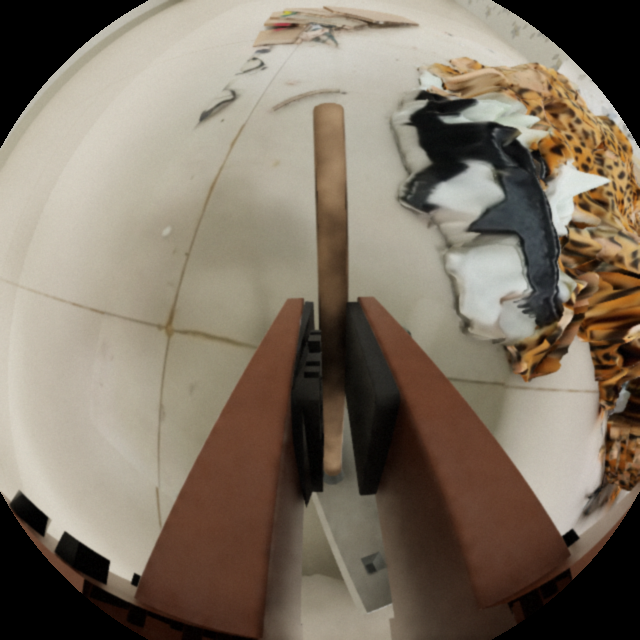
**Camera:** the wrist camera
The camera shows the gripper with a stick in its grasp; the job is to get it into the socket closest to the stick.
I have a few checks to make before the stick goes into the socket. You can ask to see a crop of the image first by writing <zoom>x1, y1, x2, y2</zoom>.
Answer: <zoom>290, 400, 390, 500</zoom>
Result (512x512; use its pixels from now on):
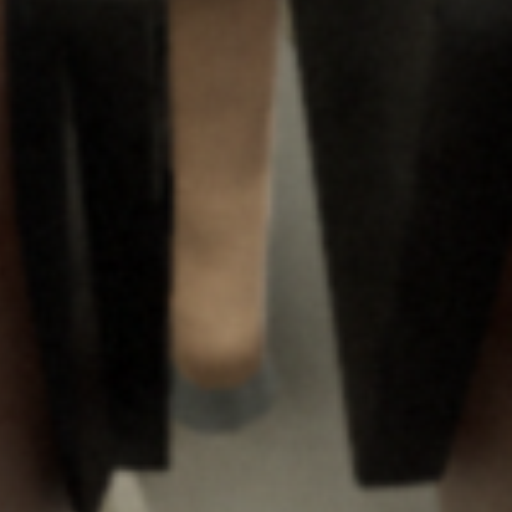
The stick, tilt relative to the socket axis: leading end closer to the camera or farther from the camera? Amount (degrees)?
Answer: closer, 1°
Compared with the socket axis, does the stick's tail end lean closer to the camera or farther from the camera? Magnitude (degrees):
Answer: farther, 1°
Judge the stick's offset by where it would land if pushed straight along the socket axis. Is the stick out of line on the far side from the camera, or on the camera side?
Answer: On the far side from the camera, 3 mm.
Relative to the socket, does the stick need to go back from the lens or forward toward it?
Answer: Forward toward the lens, 3 mm.
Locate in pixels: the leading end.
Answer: (218, 351)
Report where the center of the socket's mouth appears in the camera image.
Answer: (218, 384)
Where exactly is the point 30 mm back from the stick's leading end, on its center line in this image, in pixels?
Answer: (219, 74)
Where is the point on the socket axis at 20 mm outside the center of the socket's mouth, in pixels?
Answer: (214, 225)
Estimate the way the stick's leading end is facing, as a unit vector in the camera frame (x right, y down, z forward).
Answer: [0.03, 0.93, 0.36]
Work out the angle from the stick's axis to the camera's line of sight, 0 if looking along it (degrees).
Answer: 35°
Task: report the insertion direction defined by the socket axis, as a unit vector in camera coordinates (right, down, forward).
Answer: [0.05, 0.93, 0.38]
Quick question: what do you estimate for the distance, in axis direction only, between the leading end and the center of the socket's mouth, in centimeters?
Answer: 0.1 cm
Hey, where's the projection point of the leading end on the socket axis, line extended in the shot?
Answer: (218, 378)
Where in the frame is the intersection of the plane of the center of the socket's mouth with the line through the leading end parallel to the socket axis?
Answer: (218, 358)
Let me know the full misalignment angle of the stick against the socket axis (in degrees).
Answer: 2°
